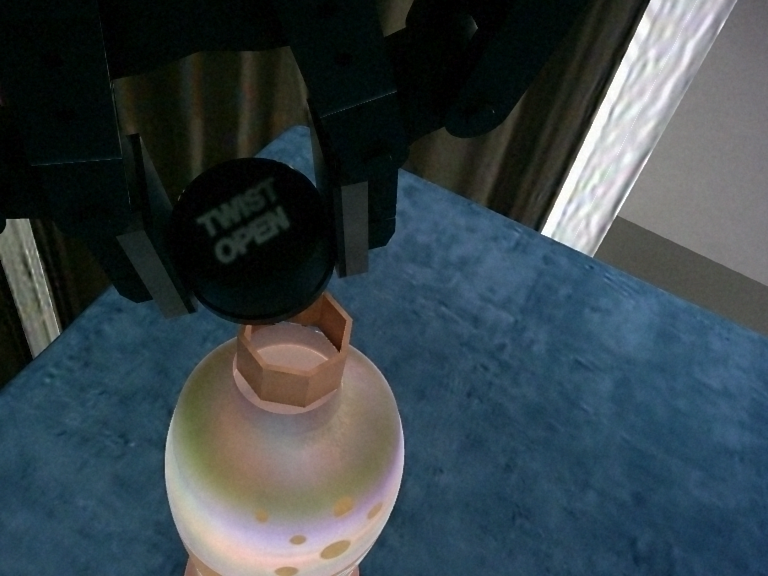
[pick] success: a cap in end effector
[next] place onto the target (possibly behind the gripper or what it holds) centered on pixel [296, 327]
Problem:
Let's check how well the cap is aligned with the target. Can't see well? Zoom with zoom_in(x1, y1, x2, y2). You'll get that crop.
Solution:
zoom_in(40, 90, 390, 440)
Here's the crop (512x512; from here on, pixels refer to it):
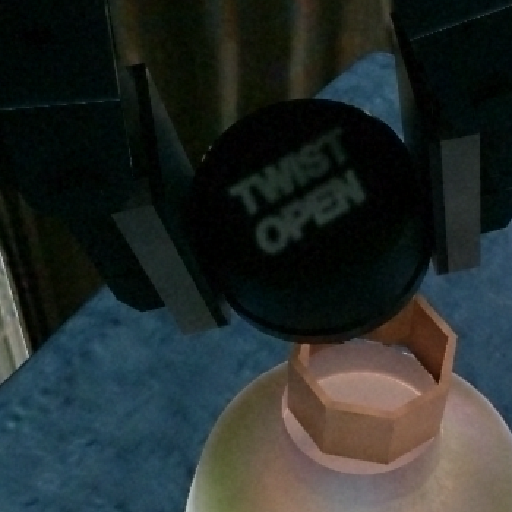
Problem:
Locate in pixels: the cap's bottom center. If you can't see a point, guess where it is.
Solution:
(322, 244)
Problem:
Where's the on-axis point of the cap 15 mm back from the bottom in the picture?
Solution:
(307, 193)
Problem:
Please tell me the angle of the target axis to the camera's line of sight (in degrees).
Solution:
37 degrees
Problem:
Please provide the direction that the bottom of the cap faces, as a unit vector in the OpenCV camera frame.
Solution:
[-0.01, 0.44, 0.90]
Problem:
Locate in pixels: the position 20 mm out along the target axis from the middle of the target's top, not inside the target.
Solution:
(385, 266)
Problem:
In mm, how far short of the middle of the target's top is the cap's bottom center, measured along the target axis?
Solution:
17 mm
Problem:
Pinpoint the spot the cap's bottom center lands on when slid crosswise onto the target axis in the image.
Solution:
(384, 279)
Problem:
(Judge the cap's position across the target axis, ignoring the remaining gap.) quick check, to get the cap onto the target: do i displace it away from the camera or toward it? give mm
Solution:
toward the camera, 6 mm
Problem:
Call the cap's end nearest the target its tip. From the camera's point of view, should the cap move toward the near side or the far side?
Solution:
Toward the near side.
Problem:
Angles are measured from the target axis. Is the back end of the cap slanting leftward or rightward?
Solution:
It slants leftward.
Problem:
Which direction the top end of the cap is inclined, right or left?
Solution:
It is inclined to the left.
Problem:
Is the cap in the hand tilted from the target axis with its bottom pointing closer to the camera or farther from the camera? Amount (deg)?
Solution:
Farther, 14 degrees
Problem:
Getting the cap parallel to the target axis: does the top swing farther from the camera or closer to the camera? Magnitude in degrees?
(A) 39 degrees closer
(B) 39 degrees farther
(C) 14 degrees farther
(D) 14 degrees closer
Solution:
C
